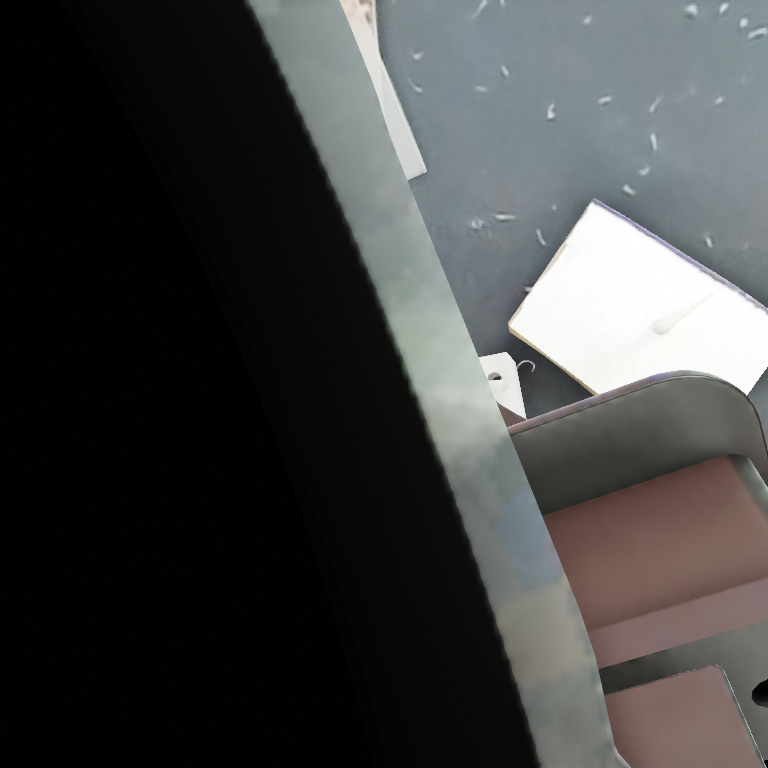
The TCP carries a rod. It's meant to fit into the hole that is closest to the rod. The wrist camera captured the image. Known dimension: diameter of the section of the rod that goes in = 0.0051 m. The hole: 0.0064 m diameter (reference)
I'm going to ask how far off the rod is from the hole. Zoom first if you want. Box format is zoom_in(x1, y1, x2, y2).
zoom_in(450, 320, 550, 420)
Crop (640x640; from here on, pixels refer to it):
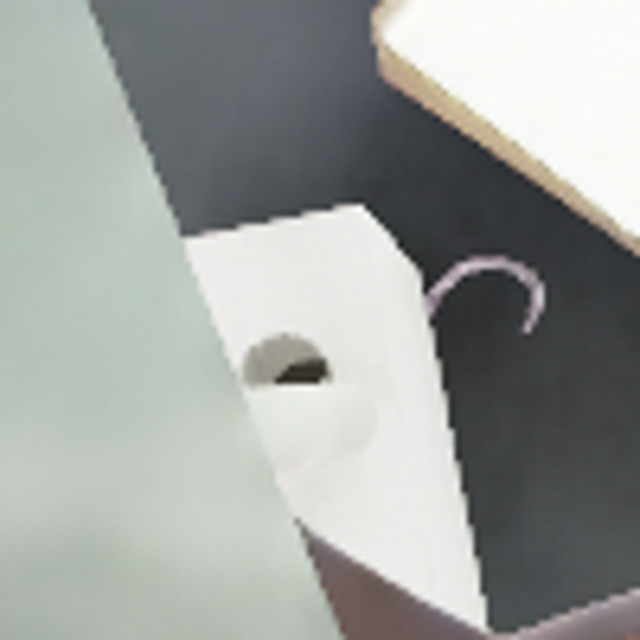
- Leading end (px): (338, 420)
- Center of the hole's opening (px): (283, 382)
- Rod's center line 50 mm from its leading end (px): (274, 435)
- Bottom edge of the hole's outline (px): (284, 431)
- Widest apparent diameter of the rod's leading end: 78 px
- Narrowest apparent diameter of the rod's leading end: 77 px
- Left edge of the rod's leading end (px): (300, 421)
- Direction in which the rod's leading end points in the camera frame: [0.21, -0.02, 0.98]
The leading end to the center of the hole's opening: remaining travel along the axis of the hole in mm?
Hard to tell from nearly end-on: roughly 0 to 22 mm. A side view would settle it.
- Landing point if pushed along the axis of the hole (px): (339, 420)
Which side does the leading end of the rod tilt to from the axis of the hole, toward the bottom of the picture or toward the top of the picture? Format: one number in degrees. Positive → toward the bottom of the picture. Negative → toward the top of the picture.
-5.9
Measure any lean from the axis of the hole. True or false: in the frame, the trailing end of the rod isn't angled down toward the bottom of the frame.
False
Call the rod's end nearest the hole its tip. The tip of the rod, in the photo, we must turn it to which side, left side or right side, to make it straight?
right
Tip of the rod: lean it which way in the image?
Right
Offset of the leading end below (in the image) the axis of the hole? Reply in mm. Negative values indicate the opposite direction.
2.6
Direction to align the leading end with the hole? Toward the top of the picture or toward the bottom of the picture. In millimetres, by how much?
Up, 2.6 mm
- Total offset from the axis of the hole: 4.4 mm
